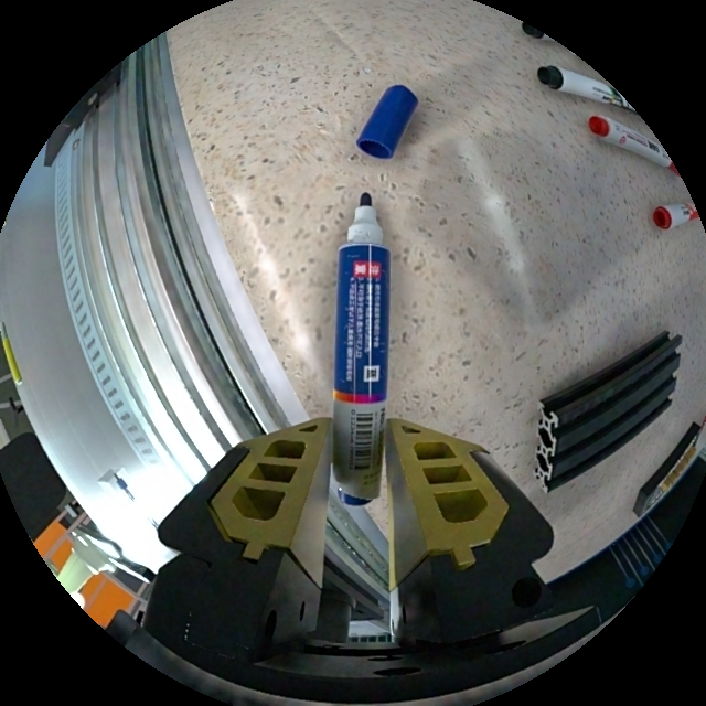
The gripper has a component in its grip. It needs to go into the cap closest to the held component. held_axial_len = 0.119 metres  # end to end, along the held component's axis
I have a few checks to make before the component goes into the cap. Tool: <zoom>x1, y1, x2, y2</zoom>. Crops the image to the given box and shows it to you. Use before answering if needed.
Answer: <zoom>280, 100, 450, 270</zoom>
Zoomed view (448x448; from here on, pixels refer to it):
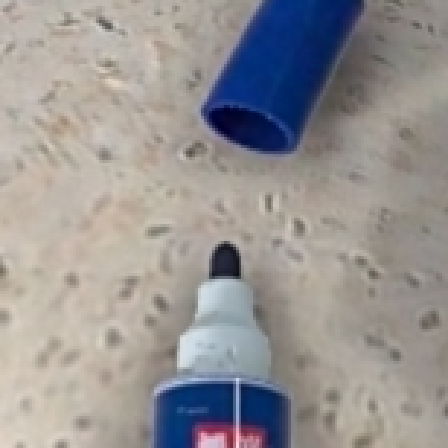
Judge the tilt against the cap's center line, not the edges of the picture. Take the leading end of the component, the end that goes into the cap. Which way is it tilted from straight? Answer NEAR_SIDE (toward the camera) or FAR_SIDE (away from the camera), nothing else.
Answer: FAR_SIDE
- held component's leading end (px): (226, 243)
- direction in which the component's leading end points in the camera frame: [0.03, -0.99, -0.10]
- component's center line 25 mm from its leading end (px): (222, 403)
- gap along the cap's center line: 19.6 mm
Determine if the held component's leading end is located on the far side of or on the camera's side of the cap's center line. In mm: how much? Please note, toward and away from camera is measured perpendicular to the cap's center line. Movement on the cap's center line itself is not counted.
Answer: camera's side, 0.9 mm
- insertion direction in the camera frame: [0.38, -0.88, -0.28]
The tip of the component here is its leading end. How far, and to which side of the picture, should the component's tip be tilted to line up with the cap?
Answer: 19° to the right
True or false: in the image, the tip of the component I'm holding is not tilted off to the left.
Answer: False
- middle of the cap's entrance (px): (248, 129)
